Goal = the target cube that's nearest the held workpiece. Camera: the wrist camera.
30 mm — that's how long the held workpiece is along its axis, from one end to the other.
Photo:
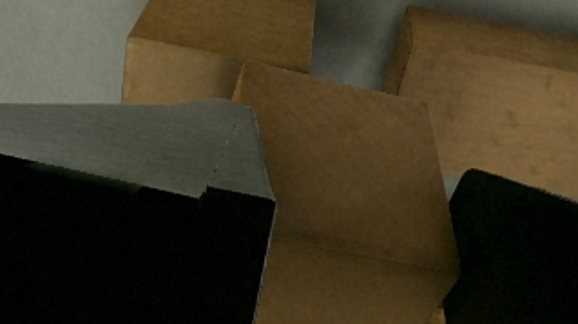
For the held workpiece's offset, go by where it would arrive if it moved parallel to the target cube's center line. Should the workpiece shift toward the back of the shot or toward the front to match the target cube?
Toward the back
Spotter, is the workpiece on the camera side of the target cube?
Yes
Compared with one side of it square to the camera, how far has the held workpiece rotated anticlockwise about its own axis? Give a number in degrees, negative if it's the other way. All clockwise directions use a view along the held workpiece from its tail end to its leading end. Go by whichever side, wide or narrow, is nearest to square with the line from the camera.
-16.4
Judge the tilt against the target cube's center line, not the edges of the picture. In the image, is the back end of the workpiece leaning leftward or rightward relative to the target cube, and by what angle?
Rightward, 3.2°
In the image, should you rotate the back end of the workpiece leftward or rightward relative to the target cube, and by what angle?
Leftward, 3.2°
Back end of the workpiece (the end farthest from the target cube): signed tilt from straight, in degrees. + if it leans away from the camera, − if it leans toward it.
5.6°
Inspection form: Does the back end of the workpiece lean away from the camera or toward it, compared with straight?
The back end leans 5.6° away from the camera.
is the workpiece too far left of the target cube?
no
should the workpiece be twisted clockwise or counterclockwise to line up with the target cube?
counterclockwise
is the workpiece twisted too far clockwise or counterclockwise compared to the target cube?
clockwise
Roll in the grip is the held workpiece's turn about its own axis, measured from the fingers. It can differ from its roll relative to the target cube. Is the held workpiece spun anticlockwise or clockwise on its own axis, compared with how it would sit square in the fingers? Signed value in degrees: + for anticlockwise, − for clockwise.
-1.5
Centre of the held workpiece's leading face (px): (311, 145)
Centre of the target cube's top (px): (206, 126)
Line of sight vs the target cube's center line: 40.1°
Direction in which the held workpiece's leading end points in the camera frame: [-0.02, -0.55, 0.83]
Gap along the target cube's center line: 5 mm
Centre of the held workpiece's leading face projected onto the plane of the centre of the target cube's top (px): (312, 127)
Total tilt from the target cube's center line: 6.5°
